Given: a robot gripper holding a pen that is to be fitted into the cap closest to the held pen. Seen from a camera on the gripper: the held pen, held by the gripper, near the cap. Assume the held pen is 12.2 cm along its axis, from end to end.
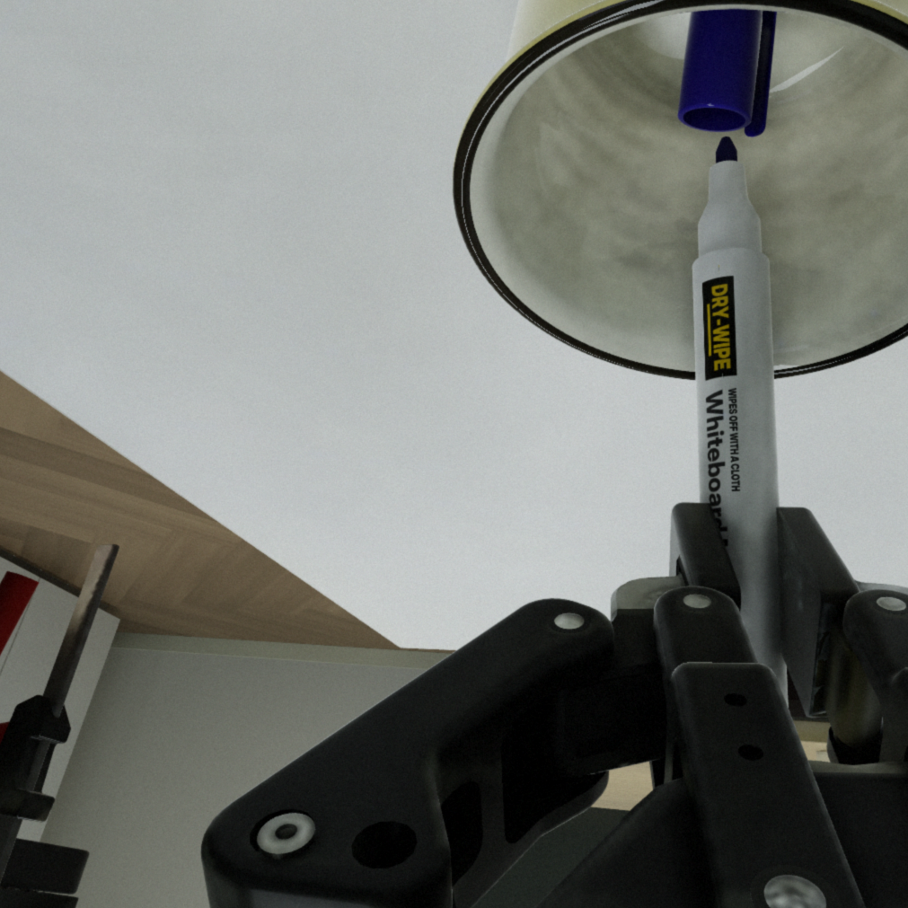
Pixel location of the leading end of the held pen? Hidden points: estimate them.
[725, 137]
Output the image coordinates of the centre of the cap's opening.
[714, 119]
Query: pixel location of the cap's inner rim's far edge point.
[712, 130]
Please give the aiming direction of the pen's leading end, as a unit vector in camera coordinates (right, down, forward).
[0.01, -0.98, 0.22]
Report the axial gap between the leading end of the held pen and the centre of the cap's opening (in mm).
5.3 mm
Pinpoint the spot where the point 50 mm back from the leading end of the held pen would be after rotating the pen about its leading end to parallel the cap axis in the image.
[697, 377]
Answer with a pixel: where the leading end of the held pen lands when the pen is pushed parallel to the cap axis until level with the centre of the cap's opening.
[728, 111]
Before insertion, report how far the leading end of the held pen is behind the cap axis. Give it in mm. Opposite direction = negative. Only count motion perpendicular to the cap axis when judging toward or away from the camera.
-5.0
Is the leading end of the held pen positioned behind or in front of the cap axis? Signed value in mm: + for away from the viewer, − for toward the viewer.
-5.0
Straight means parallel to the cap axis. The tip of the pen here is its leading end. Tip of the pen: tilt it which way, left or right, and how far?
8° to the right
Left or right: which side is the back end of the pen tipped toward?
Right
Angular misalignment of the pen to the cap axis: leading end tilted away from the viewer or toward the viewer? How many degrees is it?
away, 13 degrees
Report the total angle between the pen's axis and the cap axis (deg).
16 degrees
